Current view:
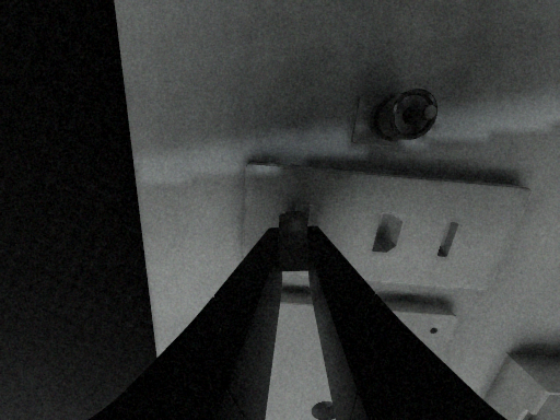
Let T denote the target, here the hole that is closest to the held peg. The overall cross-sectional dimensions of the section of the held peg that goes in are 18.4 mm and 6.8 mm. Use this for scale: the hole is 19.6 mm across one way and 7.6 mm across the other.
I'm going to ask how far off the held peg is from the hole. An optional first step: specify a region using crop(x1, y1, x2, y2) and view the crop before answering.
crop(240, 190, 360, 310)
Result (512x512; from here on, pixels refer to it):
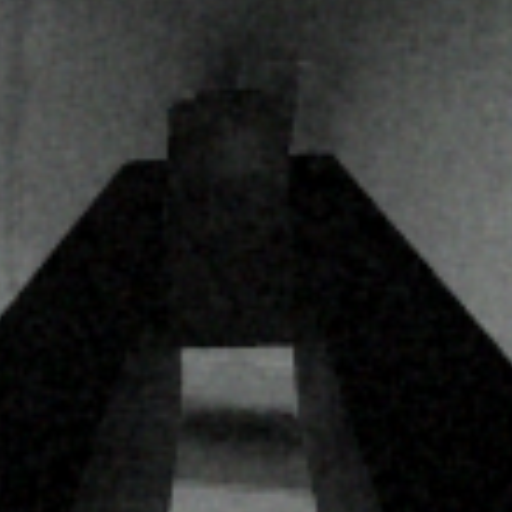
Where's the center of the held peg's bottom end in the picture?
(233, 178)
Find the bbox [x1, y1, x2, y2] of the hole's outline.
[221, 58, 318, 244]
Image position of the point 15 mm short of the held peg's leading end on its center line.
(232, 234)
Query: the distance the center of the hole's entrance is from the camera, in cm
9.5 cm
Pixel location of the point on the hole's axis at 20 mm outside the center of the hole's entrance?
(290, 248)
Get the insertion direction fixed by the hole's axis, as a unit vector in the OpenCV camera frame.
[0.01, -0.31, 0.95]
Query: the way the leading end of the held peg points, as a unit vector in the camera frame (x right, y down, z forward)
[0.07, -0.21, 0.97]
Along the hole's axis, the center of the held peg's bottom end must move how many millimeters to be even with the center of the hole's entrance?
1.2 mm
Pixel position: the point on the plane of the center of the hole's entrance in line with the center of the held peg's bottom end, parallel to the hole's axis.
(233, 174)
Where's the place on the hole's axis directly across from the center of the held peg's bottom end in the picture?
(269, 158)
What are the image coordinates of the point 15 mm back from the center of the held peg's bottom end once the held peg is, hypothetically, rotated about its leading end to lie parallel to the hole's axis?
(242, 250)
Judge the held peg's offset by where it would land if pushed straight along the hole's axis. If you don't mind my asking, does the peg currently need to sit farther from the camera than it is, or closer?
closer
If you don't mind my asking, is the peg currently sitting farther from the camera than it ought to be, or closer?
farther
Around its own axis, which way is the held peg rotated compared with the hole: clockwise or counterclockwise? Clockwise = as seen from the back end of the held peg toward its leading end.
Counterclockwise
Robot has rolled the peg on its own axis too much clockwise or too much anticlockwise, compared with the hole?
anticlockwise
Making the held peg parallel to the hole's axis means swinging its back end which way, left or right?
Right
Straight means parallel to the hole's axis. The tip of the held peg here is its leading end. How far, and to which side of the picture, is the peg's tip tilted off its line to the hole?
2.5° to the right
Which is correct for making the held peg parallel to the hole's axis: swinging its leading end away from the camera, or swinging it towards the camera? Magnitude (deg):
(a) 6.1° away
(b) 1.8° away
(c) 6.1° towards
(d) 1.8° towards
c
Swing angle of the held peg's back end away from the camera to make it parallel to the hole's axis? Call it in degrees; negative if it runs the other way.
6.1
